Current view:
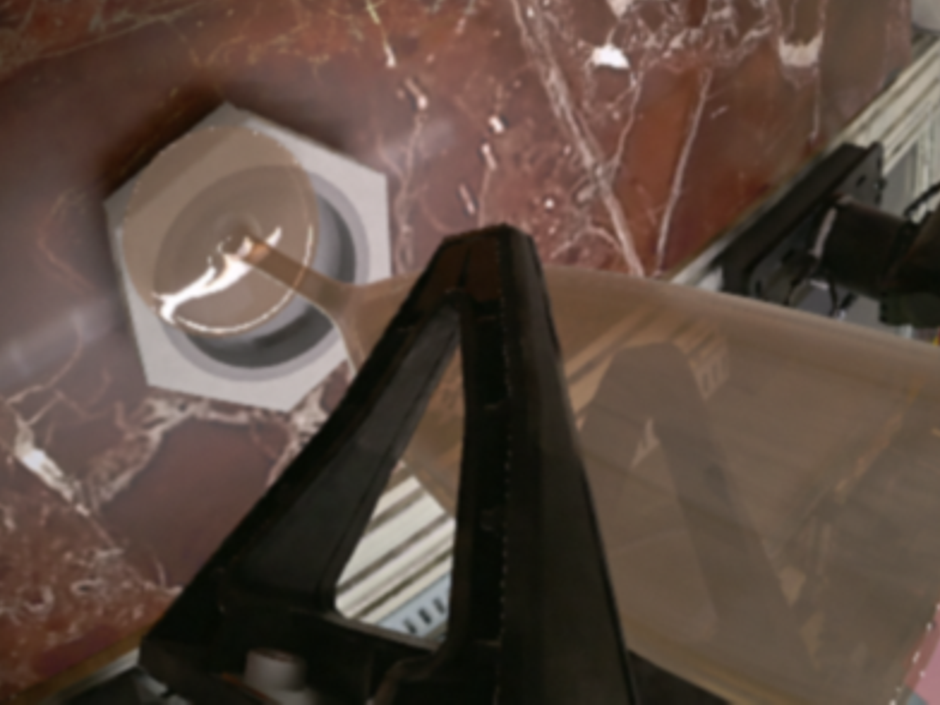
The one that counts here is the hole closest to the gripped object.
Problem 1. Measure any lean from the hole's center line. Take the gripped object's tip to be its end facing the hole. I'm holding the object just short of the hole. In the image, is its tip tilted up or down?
Down
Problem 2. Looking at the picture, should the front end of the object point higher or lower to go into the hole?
higher
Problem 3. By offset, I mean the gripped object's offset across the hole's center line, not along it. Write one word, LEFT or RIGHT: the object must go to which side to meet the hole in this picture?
RIGHT
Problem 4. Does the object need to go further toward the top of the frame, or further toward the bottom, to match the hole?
Further toward the bottom
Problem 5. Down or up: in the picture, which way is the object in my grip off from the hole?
up
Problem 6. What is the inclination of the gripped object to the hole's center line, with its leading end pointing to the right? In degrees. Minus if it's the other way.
-6
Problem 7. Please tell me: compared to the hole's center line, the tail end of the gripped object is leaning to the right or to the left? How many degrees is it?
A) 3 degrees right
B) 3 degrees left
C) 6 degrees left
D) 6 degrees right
D
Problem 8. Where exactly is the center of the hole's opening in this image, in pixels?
(267, 279)
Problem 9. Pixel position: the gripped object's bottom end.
(224, 233)
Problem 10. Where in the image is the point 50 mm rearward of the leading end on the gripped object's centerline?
(294, 275)
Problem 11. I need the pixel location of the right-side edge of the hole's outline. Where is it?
(355, 254)
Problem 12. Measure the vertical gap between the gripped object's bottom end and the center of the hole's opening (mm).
6.9 mm
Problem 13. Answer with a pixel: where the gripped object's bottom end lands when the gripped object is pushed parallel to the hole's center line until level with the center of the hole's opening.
(218, 226)
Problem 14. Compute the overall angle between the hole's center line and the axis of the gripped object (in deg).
8 degrees
